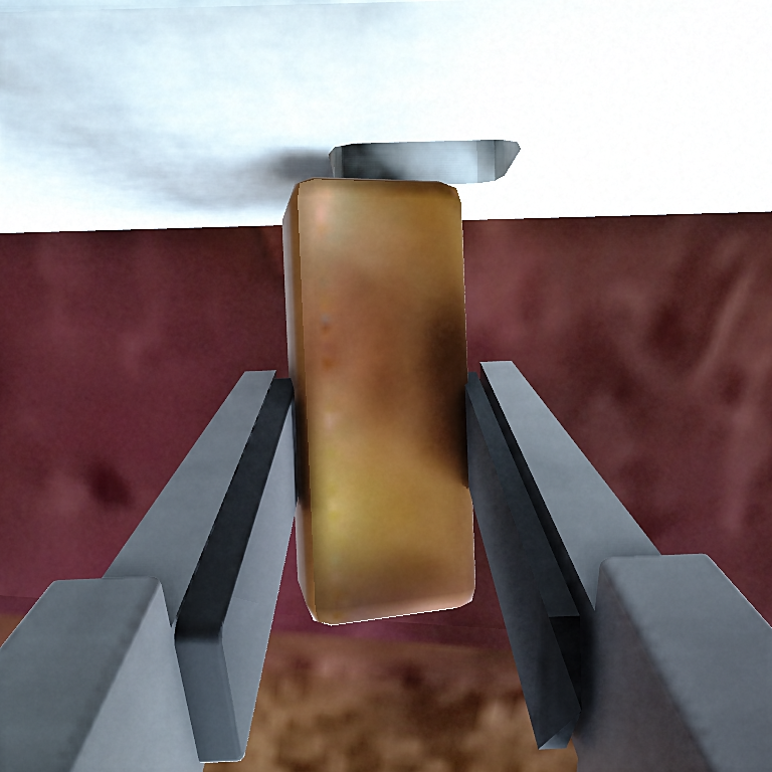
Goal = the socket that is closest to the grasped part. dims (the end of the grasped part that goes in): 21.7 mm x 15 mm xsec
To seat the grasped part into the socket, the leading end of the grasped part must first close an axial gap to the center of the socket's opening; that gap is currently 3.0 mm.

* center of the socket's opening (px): (422, 165)
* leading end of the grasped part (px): (368, 189)
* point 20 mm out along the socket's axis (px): (426, 320)
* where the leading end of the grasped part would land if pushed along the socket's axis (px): (368, 165)
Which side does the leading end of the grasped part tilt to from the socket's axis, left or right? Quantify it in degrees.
1 deg left
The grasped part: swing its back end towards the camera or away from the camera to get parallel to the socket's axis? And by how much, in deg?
1 deg towards
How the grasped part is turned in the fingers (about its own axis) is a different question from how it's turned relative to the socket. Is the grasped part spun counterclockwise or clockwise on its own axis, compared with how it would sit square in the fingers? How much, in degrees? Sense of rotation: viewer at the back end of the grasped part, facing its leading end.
14 deg clockwise
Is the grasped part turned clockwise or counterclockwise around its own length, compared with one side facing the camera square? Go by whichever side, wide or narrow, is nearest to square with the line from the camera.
clockwise
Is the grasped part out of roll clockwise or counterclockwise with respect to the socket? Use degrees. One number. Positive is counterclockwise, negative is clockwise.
-14
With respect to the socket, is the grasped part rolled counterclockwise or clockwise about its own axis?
clockwise
